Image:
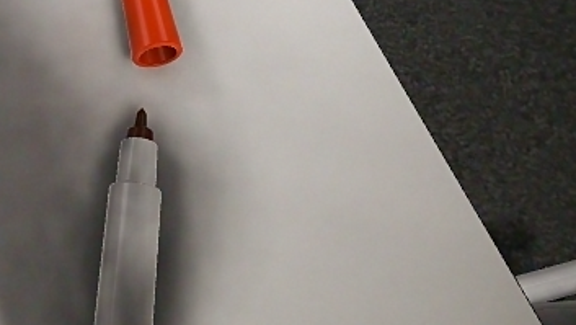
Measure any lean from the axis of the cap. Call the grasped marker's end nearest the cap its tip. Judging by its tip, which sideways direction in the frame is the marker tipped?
Right
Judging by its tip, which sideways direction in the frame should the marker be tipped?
Left
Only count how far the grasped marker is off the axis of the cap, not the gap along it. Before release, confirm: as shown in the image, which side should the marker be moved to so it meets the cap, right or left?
Right
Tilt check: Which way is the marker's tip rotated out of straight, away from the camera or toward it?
The tip is rotated 5° away from the camera.
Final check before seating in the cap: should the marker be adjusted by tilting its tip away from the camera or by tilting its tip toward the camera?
It should be adjusted by tilting its tip 5° toward the camera.
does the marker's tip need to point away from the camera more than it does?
no
